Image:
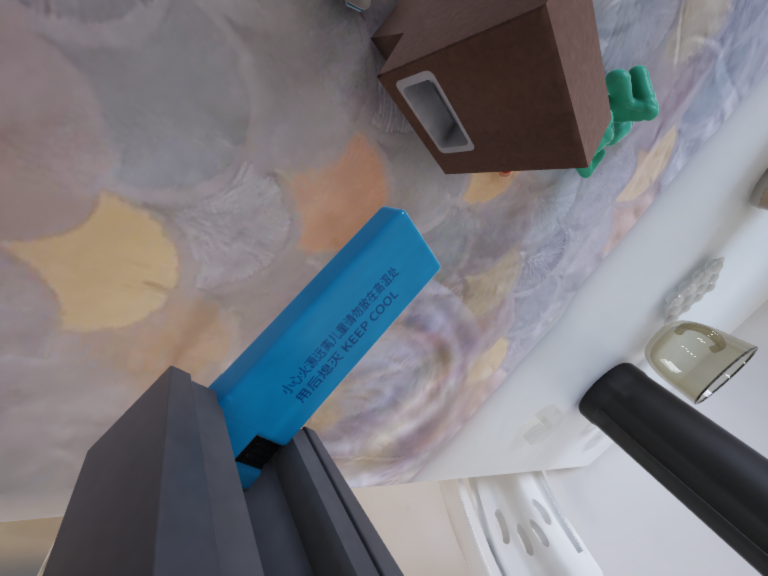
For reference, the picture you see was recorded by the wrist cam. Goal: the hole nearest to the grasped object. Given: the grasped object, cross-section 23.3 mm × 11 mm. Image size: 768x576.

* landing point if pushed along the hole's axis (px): (474, 126)
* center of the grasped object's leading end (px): (414, 236)
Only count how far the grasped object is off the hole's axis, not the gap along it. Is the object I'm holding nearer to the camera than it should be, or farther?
It's nearer than it should be.
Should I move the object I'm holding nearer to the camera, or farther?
I should move it farther.
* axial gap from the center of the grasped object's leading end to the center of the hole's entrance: 39 mm
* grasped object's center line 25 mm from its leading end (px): (354, 301)
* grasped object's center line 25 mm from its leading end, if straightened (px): (371, 313)
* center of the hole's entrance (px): (436, 117)
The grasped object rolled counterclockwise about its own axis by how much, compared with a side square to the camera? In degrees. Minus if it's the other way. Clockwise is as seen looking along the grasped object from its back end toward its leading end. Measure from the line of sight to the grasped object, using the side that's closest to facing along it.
-35
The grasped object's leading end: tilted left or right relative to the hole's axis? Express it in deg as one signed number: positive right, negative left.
13
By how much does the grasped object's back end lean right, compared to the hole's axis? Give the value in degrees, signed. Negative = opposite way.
-13
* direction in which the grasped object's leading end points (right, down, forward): [0.66, -0.73, 0.16]
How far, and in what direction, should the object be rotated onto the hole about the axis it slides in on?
3 degrees clockwise
